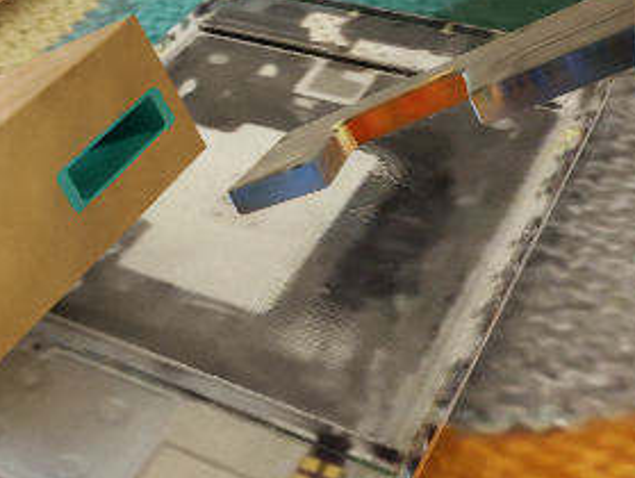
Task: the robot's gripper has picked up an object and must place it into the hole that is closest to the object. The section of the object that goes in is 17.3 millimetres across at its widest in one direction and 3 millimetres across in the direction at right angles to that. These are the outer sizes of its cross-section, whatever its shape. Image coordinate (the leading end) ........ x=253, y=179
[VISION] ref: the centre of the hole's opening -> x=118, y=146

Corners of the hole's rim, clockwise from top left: x=65, y=170, x=149, y=94, x=166, y=124, x=84, y=202
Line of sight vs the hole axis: 48 degrees
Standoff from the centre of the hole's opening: 21.0 mm
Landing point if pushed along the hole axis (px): x=107, y=216
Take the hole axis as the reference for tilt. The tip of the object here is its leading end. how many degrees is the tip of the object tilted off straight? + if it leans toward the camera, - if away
+10°
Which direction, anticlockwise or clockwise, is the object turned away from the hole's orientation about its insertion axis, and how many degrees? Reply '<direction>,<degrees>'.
clockwise,5
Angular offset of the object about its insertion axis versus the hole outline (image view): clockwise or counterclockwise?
clockwise
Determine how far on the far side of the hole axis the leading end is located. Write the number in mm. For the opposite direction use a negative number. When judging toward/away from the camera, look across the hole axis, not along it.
-5.1
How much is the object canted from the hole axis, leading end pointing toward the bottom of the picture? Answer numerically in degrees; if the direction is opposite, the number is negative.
7
